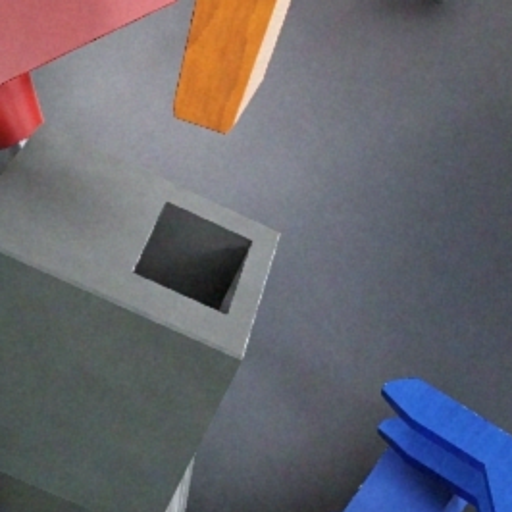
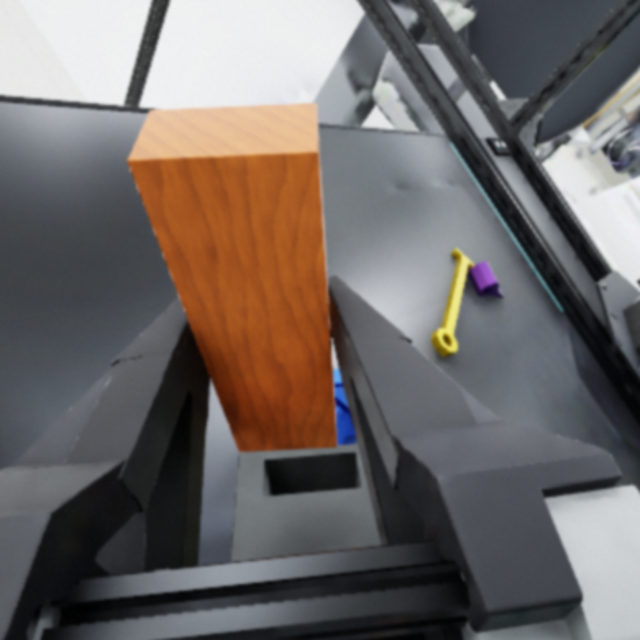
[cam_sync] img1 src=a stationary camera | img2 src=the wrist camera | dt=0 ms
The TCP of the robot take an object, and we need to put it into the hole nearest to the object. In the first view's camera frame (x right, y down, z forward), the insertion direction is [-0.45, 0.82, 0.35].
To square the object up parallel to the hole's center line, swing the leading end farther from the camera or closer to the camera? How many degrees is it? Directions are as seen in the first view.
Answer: 0 degrees

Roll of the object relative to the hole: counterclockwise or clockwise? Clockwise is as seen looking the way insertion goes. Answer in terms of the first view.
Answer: Clockwise

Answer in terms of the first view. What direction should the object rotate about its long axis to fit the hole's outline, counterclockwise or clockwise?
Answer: Counterclockwise

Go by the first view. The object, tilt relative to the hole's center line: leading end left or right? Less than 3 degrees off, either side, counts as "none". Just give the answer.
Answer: Right

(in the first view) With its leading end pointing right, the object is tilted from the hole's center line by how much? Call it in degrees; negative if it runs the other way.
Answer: 9

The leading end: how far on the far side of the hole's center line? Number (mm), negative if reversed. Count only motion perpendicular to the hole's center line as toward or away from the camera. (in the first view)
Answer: 5

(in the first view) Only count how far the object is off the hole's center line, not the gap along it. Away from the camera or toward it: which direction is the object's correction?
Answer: Toward the camera.

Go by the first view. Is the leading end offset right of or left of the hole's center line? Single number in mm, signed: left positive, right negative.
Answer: 8

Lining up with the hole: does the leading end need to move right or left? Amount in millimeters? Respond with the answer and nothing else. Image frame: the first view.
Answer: 8 mm right

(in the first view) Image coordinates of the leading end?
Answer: (216, 102)

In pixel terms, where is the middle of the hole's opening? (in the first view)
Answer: (195, 255)

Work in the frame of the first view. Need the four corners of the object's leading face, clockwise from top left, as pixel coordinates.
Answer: (205, 70), (258, 88), (229, 136), (170, 117)

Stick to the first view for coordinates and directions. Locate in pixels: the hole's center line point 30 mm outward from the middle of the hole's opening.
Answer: (264, 112)

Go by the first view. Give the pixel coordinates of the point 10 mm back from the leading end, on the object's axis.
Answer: (231, 49)

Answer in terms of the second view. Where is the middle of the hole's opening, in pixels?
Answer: (311, 473)

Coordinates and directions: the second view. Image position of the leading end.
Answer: (288, 438)

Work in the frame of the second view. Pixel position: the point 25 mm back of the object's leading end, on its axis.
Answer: (277, 382)

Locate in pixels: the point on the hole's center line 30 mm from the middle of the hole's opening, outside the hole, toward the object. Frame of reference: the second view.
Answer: (303, 410)

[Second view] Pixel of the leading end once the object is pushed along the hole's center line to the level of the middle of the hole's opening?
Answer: (297, 491)

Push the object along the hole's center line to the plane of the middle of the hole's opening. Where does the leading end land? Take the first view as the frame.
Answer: (158, 225)

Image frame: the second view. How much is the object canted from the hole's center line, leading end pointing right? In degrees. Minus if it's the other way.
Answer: 1
